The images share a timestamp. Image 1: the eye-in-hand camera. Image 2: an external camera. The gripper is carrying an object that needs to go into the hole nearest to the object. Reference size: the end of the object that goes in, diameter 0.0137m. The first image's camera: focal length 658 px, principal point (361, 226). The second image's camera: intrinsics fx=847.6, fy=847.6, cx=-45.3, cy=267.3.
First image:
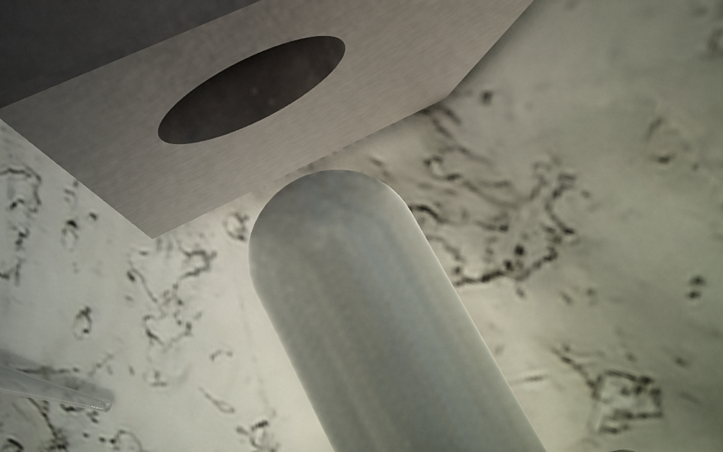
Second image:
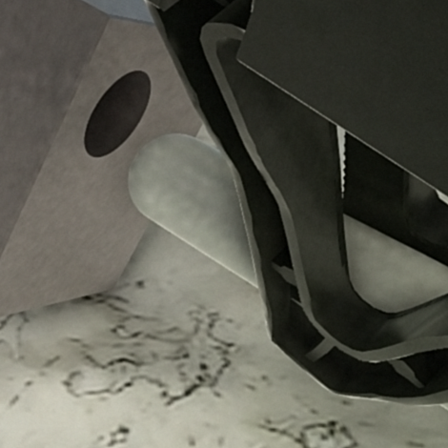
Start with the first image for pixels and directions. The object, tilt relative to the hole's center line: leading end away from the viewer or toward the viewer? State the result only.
away
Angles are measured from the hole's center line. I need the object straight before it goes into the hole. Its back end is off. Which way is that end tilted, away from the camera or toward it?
Toward the camera.
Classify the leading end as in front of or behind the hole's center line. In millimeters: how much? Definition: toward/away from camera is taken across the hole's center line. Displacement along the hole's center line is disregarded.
behind, 4 mm
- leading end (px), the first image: (296, 181)
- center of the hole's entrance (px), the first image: (254, 93)
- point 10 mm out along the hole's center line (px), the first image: (317, 214)
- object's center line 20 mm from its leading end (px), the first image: (417, 410)
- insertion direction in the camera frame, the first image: [-0.46, -0.88, 0.04]
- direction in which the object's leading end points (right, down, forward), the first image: [-0.47, -0.88, 0.10]
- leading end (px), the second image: (139, 159)
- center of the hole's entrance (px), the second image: (118, 115)
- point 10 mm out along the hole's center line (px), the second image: (168, 146)
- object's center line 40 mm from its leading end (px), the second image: (383, 299)
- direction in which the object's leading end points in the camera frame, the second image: [-0.67, -0.52, 0.54]
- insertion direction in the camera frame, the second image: [-0.65, -0.56, 0.51]
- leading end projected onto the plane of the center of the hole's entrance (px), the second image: (107, 139)
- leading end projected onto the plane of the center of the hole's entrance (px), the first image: (258, 109)
